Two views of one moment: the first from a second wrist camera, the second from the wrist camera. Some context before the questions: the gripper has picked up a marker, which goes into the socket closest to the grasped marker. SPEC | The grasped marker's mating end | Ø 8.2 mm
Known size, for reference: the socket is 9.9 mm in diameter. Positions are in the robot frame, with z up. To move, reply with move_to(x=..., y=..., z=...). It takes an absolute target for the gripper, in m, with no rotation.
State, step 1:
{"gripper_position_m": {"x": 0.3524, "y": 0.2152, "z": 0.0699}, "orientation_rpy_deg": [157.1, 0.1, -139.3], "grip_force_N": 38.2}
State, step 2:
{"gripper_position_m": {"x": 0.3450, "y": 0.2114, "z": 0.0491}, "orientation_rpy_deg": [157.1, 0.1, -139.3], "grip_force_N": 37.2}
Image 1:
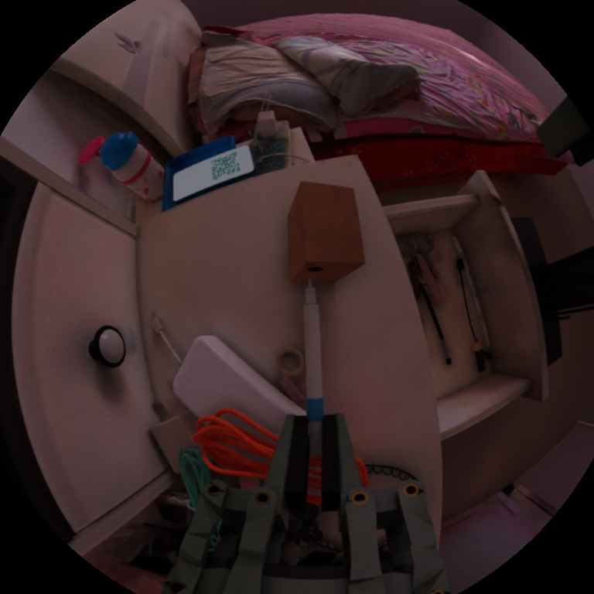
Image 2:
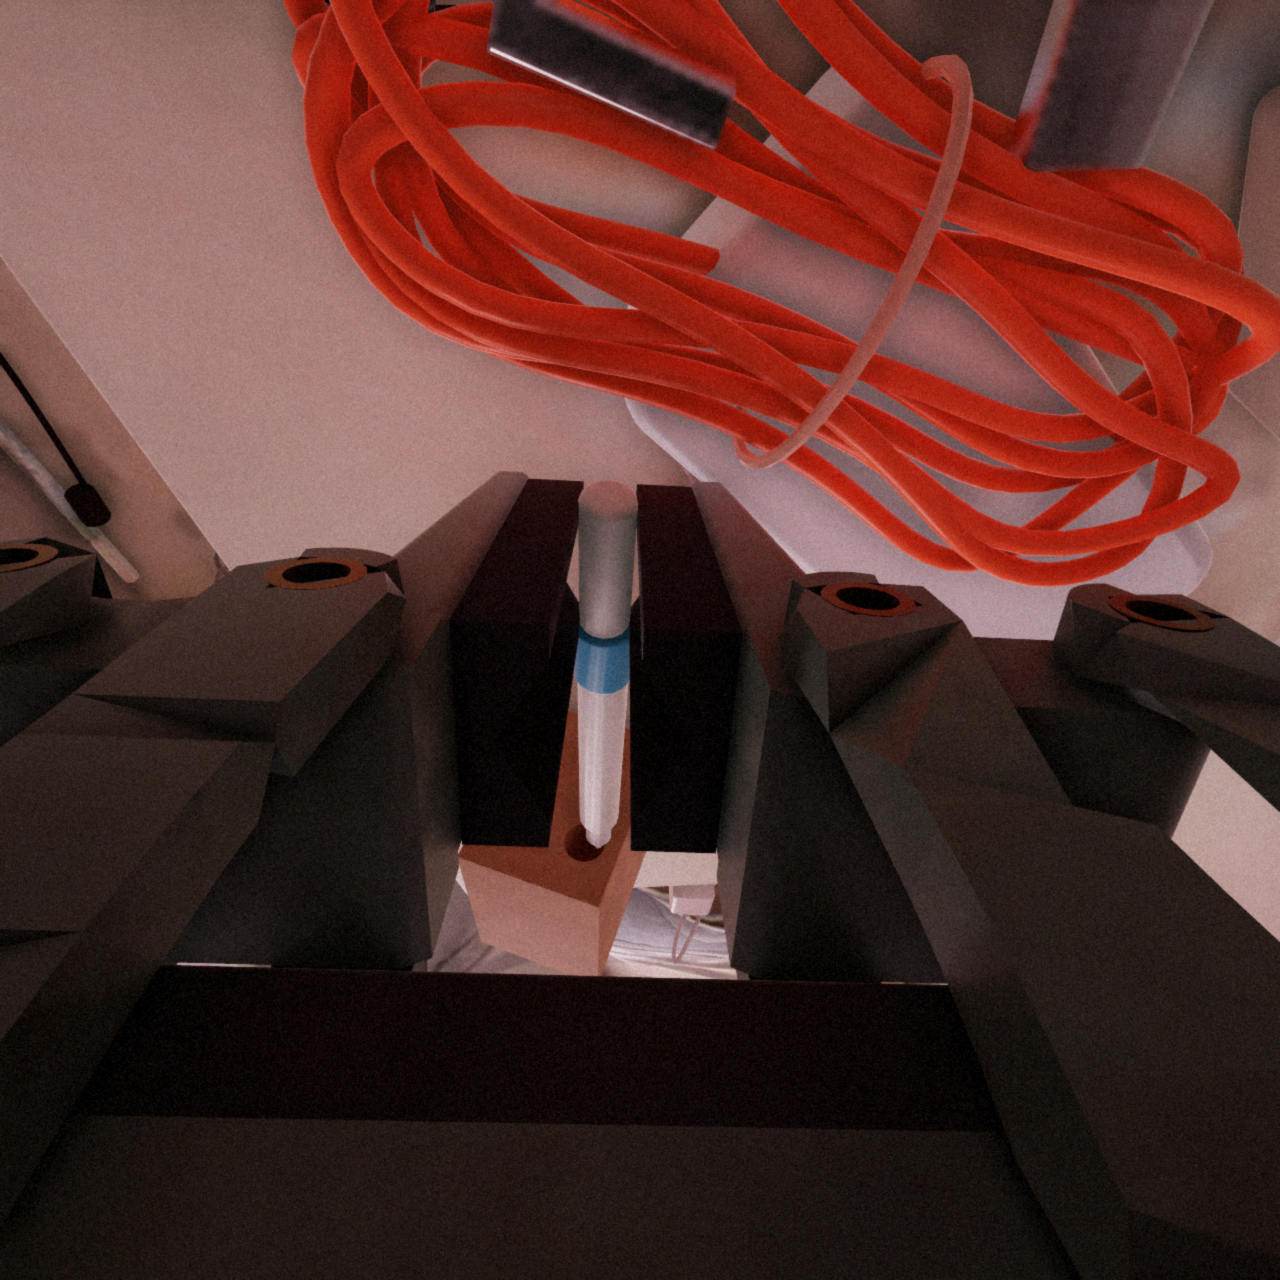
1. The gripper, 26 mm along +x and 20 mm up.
move_to(x=0.3710, y=0.2114, z=0.0691)
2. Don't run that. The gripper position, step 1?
{"x": 0.3524, "y": 0.2152, "z": 0.0699}
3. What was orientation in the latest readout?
[157.1, 0.1, -139.3]
